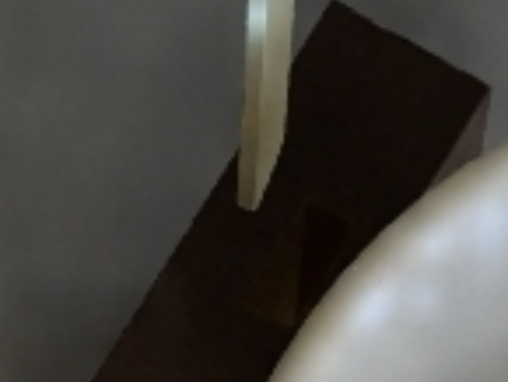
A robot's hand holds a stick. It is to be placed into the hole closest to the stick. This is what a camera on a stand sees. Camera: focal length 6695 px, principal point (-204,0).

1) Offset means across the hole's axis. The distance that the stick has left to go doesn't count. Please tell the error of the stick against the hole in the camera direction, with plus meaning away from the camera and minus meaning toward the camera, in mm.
+3.7 mm

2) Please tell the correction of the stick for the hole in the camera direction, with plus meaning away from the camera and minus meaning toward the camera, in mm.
-3.7 mm

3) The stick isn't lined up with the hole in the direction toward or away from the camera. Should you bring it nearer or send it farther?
Nearer

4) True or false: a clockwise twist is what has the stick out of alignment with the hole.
False

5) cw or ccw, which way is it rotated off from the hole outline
ccw

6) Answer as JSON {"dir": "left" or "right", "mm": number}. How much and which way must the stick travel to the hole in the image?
{"dir": "right", "mm": 3.5}

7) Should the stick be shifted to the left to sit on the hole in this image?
No
